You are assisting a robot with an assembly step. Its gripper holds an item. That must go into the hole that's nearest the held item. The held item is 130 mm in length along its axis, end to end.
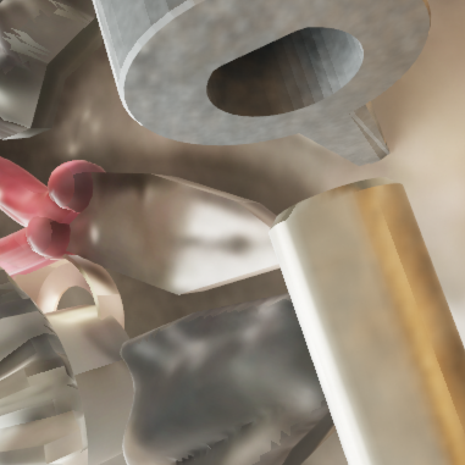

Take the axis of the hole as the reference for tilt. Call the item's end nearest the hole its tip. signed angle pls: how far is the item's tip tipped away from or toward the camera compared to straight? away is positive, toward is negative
-4°

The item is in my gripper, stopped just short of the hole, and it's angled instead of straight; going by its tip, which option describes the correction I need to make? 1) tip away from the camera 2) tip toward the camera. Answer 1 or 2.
1

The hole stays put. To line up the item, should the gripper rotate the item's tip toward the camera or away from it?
Rotate the tip 4° away from the camera.

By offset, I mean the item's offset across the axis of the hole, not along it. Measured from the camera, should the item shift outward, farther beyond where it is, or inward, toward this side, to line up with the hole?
Inward

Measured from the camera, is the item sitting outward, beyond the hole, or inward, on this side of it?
Outward

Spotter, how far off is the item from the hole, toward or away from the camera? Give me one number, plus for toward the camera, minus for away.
-2.3 mm
